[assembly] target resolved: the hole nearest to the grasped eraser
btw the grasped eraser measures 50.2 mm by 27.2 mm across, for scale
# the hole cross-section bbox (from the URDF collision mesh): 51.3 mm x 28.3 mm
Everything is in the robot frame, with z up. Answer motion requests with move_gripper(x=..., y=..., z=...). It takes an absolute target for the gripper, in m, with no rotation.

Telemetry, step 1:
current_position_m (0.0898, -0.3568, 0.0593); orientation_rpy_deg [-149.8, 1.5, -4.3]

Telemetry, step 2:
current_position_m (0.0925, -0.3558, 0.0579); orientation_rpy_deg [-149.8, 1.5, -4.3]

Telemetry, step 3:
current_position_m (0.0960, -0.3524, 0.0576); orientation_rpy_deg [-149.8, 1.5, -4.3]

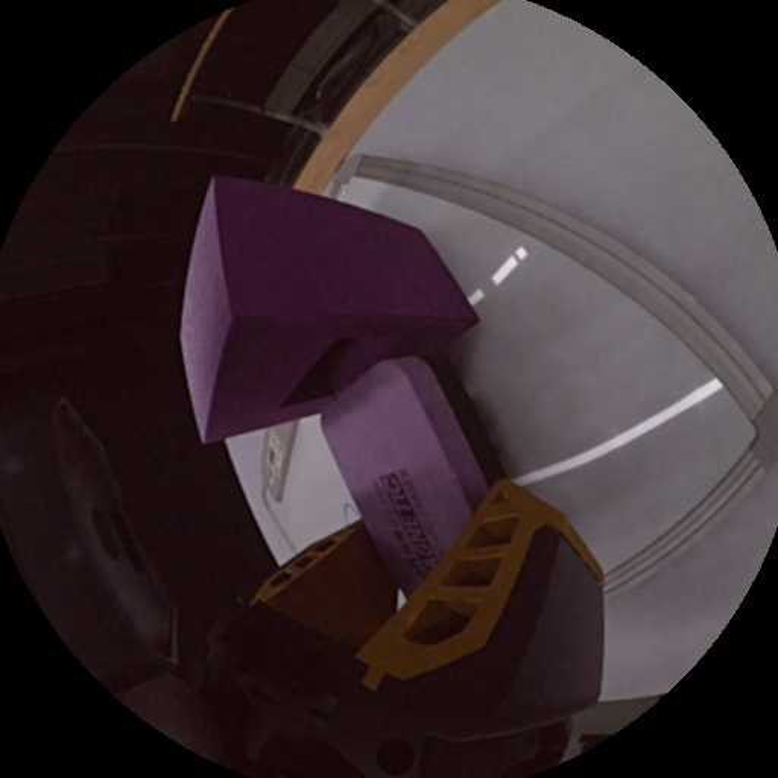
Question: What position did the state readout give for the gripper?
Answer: (0.0960, -0.3524, 0.0576)
